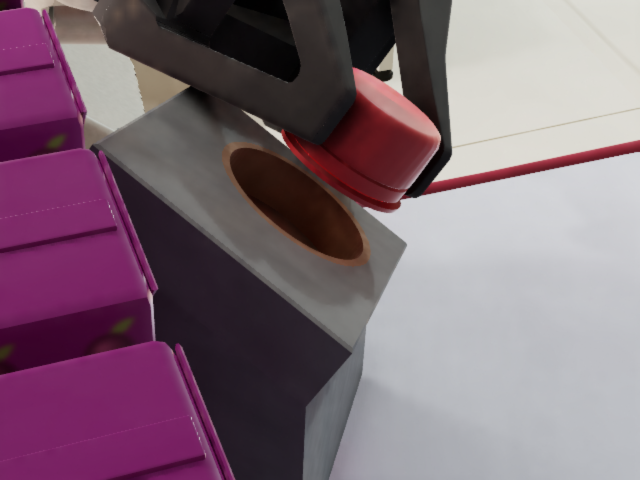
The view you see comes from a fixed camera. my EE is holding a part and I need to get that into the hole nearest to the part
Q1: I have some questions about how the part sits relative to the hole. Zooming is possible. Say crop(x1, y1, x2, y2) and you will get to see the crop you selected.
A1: crop(210, 70, 460, 320)
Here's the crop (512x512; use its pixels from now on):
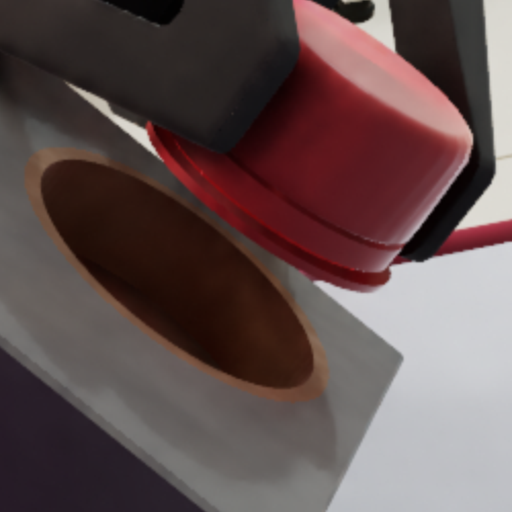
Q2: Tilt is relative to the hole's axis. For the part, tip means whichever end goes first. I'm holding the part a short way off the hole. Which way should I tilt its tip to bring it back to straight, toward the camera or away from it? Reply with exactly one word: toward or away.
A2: away
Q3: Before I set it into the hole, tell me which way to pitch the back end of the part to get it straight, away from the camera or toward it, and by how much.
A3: Toward the camera by 3°
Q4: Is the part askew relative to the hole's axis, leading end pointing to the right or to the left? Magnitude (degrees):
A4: 3° right
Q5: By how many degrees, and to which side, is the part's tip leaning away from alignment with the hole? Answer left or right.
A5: 3 degrees, right
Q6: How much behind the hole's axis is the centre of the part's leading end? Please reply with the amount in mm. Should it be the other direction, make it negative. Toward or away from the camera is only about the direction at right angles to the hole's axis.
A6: -0.1
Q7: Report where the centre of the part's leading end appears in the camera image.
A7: [263, 205]
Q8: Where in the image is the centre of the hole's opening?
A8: [179, 271]
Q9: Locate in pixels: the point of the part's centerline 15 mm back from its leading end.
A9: [339, 100]
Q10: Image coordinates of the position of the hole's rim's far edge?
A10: [214, 228]
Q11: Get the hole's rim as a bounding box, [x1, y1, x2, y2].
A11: [41, 159, 313, 387]
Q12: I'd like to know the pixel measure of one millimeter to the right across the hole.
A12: 8.7
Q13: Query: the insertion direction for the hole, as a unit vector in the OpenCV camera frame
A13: [-0.59, 0.72, 0.36]
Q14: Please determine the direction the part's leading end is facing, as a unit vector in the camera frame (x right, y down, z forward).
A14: [-0.56, 0.77, 0.31]
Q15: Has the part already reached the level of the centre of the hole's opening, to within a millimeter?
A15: no
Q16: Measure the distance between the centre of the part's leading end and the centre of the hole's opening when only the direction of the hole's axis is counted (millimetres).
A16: 12.6
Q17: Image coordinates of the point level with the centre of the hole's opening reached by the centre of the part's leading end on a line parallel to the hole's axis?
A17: [198, 286]
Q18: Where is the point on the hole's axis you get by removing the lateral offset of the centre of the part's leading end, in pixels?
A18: [244, 190]
